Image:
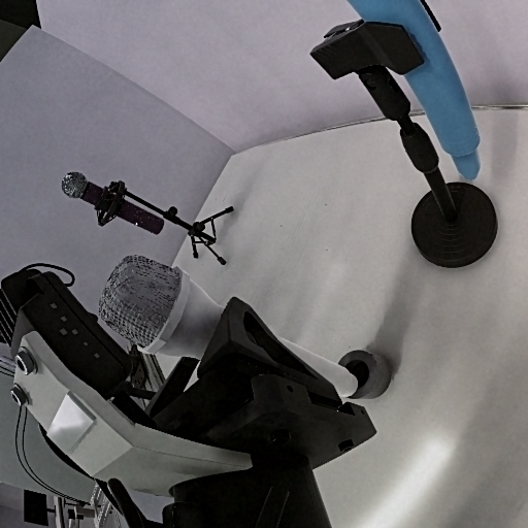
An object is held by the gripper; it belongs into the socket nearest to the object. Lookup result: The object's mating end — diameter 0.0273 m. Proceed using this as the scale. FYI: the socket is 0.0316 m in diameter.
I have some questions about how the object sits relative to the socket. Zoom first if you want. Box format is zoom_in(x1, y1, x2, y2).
zoom_in(300, 340, 410, 450)
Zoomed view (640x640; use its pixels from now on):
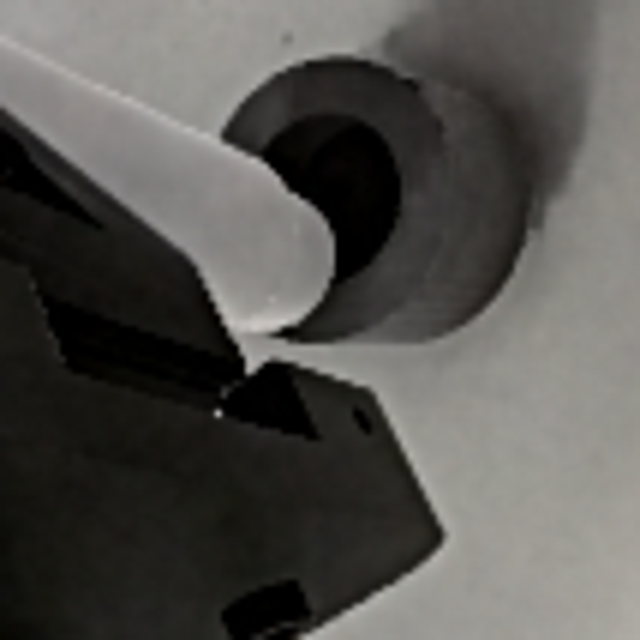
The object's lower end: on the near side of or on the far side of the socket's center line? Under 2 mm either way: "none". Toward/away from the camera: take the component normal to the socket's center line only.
Far side
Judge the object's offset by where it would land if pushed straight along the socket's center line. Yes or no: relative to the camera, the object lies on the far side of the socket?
Yes
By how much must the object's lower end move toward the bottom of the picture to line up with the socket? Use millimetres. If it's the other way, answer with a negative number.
-13
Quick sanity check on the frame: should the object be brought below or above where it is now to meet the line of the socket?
Above
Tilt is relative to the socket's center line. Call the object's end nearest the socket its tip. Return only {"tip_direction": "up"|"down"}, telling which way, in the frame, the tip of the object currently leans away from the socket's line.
{"tip_direction": "down"}
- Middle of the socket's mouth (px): [320, 198]
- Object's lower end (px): [276, 263]
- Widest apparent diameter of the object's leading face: 137 px
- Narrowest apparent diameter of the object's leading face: 115 px
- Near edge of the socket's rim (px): [399, 208]
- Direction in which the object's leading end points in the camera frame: [0.69, 0.48, 0.54]
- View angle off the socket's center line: 28 degrees
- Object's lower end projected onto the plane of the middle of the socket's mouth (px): [288, 264]
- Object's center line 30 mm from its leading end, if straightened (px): [187, 252]
